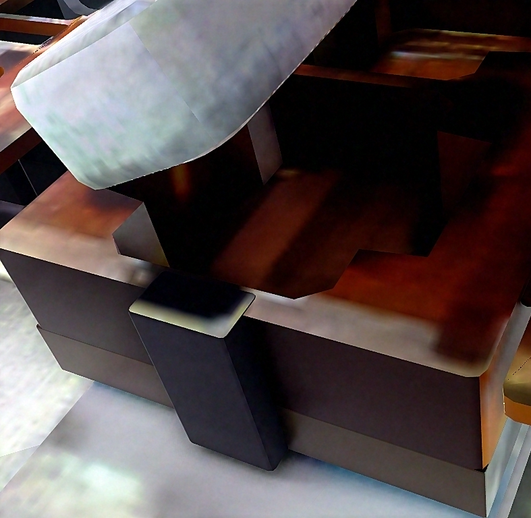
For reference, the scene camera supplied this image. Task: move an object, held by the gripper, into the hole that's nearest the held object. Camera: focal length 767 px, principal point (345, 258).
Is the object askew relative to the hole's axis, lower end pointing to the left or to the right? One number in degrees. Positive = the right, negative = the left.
+19.7
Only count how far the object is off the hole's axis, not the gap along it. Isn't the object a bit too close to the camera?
No
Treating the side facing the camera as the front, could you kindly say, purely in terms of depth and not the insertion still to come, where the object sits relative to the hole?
Behind it
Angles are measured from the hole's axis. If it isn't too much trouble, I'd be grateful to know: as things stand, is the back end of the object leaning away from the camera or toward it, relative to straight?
Away
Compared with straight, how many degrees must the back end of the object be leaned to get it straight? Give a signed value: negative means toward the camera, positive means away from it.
-14.7°
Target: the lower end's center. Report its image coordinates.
(235, 88)
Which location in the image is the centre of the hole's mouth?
(292, 164)
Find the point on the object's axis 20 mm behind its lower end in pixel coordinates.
(186, 16)
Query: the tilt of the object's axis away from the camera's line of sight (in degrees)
78.1°
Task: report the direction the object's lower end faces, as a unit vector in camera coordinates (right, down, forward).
[0.50, 0.74, 0.45]
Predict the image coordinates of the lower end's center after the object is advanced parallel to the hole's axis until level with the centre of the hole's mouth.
(254, 160)
